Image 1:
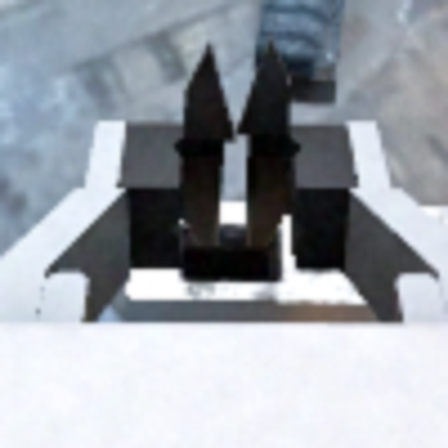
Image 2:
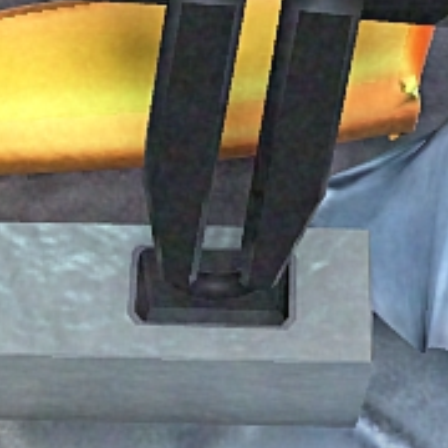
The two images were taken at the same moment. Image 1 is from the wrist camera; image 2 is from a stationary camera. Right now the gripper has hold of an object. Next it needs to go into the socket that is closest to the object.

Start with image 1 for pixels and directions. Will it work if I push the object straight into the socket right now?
No. Swing the object's rear end 4.9° right, pivoting on its lower end. Shift the object 2.3 mm down in the image. Then push it straight in.
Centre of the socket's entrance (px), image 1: (231, 252)
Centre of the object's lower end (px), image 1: (231, 239)
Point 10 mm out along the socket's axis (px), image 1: (235, 241)
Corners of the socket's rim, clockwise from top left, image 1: (182, 224), (279, 226), (281, 282), (181, 279)
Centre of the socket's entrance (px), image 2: (212, 286)
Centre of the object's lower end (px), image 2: (213, 292)
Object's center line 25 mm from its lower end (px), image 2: (228, 206)
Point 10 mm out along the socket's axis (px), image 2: (212, 255)
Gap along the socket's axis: 2.9 mm
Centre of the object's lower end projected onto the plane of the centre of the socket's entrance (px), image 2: (213, 300)
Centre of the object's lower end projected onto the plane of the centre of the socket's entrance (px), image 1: (230, 242)
